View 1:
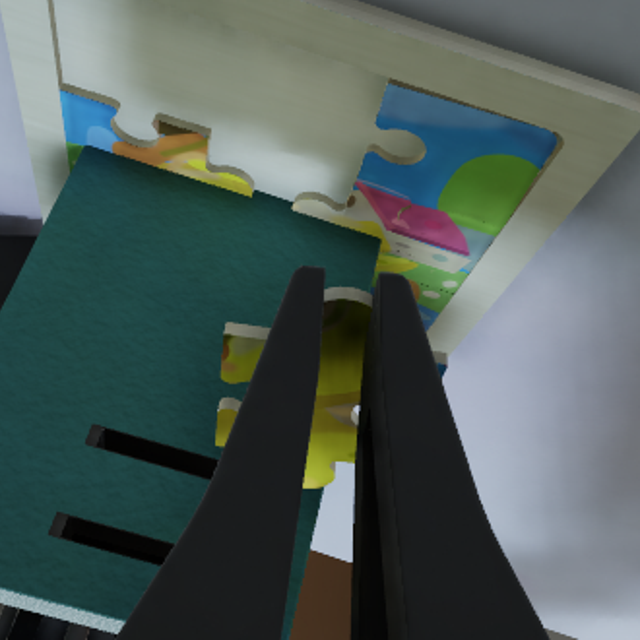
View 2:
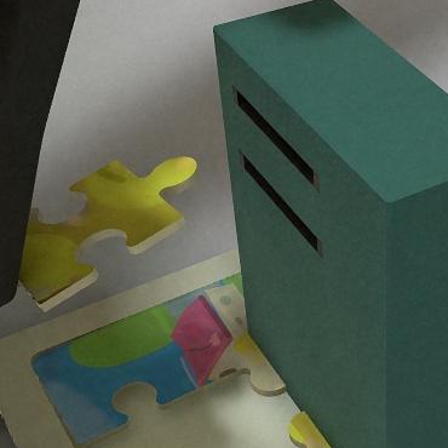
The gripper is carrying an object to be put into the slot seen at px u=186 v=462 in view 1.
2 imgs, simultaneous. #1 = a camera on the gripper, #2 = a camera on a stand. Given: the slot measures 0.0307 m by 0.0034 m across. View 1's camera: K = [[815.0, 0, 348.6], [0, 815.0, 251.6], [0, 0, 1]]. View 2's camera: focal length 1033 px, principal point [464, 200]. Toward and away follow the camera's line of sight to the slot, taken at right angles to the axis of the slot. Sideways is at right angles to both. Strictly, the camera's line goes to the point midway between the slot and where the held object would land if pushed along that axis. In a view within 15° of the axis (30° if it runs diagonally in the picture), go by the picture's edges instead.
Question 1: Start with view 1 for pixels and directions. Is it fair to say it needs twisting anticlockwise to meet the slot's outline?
No
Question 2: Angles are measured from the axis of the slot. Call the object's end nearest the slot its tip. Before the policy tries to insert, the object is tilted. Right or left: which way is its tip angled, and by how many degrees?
Right, 8 degrees
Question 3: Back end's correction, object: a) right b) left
a
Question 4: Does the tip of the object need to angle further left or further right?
Further left
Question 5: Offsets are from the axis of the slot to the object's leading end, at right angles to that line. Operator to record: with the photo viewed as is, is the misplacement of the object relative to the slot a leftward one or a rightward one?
Rightward
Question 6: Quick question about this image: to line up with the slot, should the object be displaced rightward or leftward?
It should be displaced leftward.
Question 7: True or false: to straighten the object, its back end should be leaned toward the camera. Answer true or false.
true
